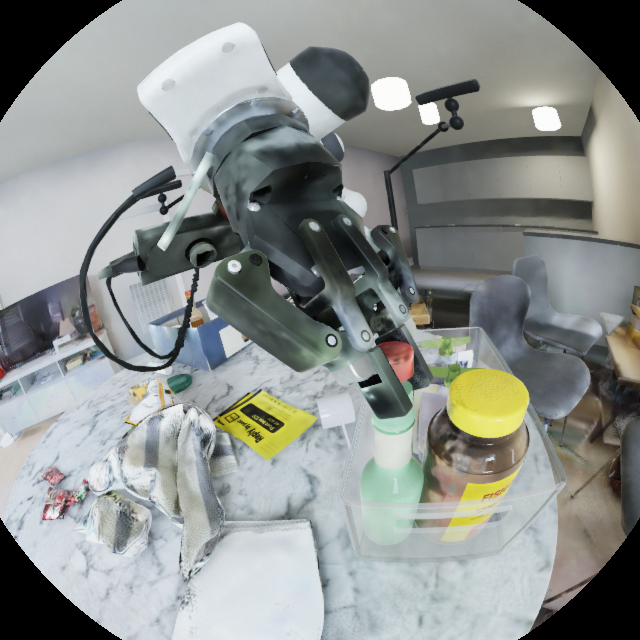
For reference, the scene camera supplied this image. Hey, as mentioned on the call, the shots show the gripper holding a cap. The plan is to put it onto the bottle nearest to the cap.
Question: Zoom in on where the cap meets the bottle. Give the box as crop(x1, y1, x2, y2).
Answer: crop(340, 340, 440, 440)
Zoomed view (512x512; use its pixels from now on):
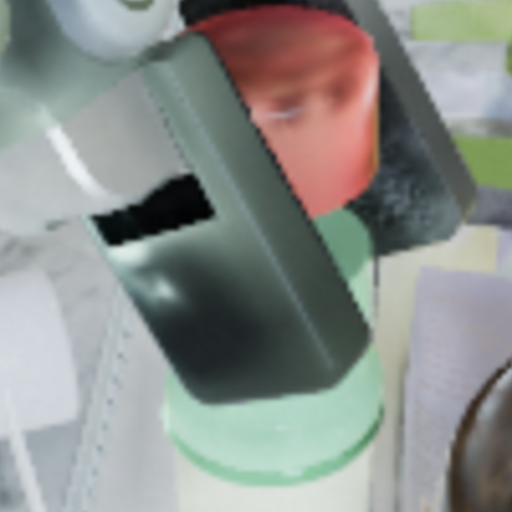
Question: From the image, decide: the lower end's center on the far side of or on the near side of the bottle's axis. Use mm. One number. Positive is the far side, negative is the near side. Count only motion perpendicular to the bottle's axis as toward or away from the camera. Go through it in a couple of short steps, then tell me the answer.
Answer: Lower end at [269, 163], bottle at [272, 245]
Gap along the axis ≈ 10.4 mm
Pushed straight on, it lands at [272, 244]
Its miss has a component of 1.2 px to the far side
Scale that way ≈ 5.34 px/mm
Offset = 1.2 / 5.34 = 0.2 mm
=> 0.2
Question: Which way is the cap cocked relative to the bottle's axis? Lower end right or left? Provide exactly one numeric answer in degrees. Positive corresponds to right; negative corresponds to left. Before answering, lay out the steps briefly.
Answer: Lower end at [269, 163]
10 mm back along its center line: [262, 79]
If it were straight, that would be at [266, 80]
The difference has a component of 3.5 px left
At about 9.78 px/mm, that's 3.5 / 9.78 = 0.4 mm
Its upper end leans asin(0.4 / 10) = 2° that way, so its lower end points right
=> 2
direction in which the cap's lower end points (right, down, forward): [0.19, 0.94, 0.29]
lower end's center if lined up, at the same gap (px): [270, 165]
